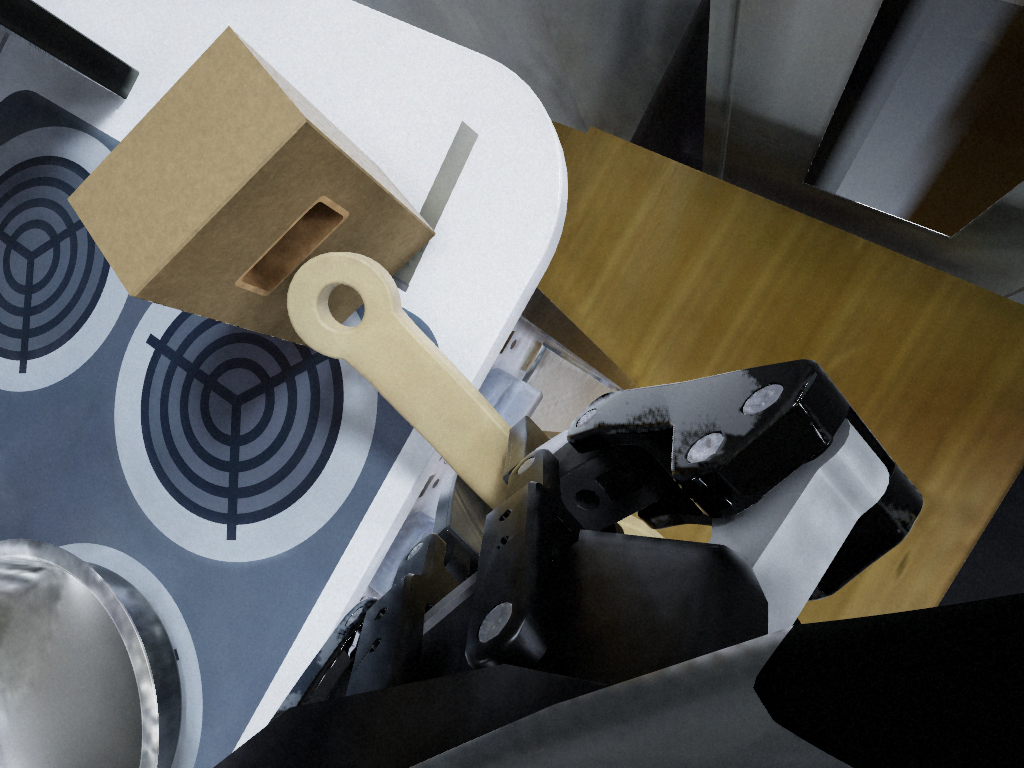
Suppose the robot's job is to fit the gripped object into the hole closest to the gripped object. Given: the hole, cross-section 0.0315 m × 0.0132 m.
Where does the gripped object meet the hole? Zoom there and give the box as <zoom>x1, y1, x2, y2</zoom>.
<zoom>110, 110, 500, 500</zoom>
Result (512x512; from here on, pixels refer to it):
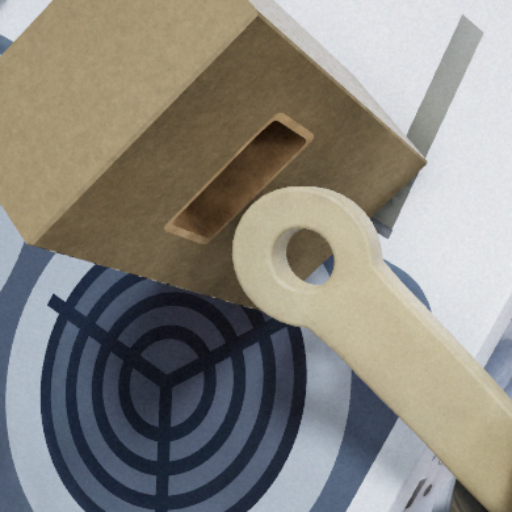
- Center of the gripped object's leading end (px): [257, 204]
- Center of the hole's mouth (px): [240, 181]
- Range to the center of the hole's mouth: 18.9 cm
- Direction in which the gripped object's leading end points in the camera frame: [-0.68, -0.72, -0.13]
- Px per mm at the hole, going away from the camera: 2.9
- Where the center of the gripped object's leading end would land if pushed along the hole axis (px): [237, 178]
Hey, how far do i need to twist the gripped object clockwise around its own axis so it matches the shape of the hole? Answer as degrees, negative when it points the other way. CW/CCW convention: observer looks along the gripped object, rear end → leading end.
+1
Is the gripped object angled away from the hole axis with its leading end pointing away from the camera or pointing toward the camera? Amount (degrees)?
Toward, 21°
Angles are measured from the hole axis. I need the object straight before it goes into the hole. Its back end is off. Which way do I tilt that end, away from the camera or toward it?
Toward the camera.
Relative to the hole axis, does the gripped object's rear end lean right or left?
Right
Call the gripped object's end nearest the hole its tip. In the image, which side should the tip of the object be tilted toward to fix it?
Right
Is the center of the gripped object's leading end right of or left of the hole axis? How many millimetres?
Left, 0.1 mm
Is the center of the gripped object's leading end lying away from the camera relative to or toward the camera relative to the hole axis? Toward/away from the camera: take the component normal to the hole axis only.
Toward
